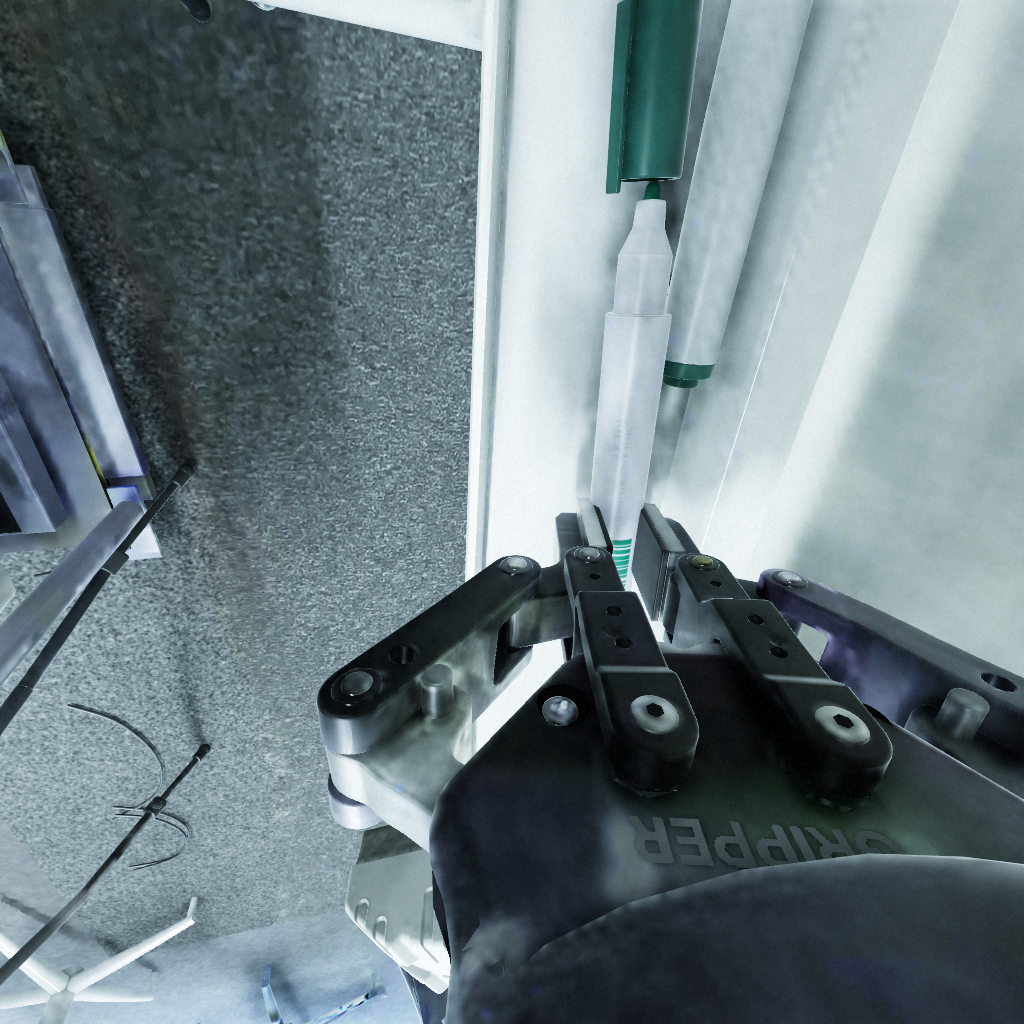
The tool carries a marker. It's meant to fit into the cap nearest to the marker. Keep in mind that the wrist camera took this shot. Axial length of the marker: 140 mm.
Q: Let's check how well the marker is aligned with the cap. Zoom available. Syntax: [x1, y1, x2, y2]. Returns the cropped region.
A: [560, 140, 740, 320]
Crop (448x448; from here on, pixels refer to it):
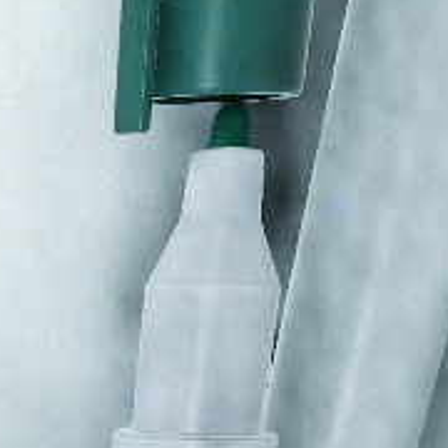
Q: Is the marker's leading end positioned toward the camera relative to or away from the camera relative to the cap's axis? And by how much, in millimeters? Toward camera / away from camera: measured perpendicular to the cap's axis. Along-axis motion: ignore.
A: Unclear from this view: somewhere between 16.0 mm toward and 2.0 mm away. A closer look or another angle would help.
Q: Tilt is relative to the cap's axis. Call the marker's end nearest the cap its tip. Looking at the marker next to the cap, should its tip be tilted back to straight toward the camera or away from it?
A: Its tip should be tilted back toward the camera.
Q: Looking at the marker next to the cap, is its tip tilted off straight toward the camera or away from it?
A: Its tip is tilted off away from the camera.
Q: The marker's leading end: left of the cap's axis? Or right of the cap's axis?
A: Right
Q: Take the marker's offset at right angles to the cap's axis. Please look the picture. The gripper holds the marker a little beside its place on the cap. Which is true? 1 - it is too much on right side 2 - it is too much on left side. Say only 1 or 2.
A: 1
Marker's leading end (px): (233, 104)
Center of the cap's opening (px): (212, 98)
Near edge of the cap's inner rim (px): (212, 94)
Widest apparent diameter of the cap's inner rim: 140 px
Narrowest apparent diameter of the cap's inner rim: 8 px
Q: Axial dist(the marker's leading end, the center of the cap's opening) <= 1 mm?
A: Yes
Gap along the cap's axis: 0.8 mm
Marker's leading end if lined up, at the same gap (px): (211, 107)
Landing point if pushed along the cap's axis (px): (234, 94)
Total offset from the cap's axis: 5.3 mm
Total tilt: 5°
